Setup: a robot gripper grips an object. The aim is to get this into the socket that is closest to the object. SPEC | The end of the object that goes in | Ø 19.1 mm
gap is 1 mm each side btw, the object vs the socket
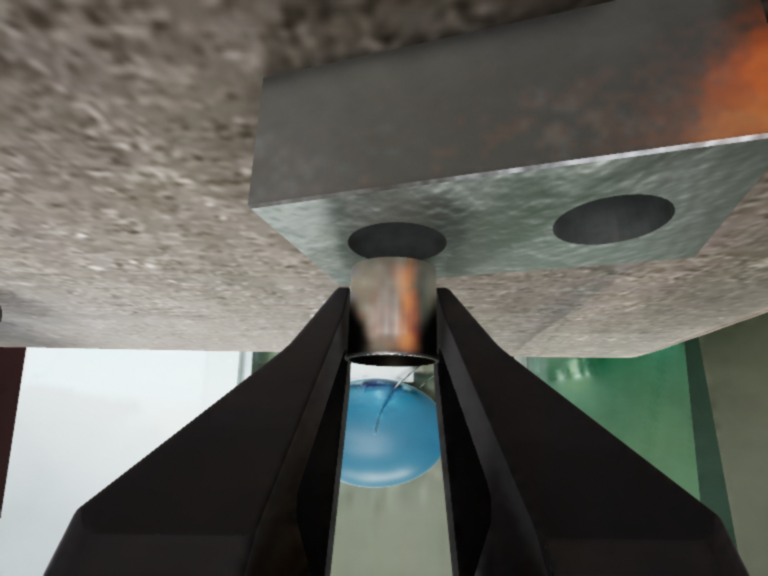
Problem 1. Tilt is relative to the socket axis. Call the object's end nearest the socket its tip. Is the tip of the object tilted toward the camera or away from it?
toward
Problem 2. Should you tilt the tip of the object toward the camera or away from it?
away
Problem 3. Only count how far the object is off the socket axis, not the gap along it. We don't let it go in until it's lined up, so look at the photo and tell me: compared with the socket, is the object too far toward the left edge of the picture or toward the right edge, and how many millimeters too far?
Toward the left edge, 0.6 mm
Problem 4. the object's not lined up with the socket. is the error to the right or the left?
to the left
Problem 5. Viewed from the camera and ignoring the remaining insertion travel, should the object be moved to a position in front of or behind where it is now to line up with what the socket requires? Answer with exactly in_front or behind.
in_front
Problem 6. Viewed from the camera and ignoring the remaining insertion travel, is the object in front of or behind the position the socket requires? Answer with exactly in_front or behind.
behind
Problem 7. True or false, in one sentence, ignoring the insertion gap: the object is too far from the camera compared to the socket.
True, it is too far from the camera.
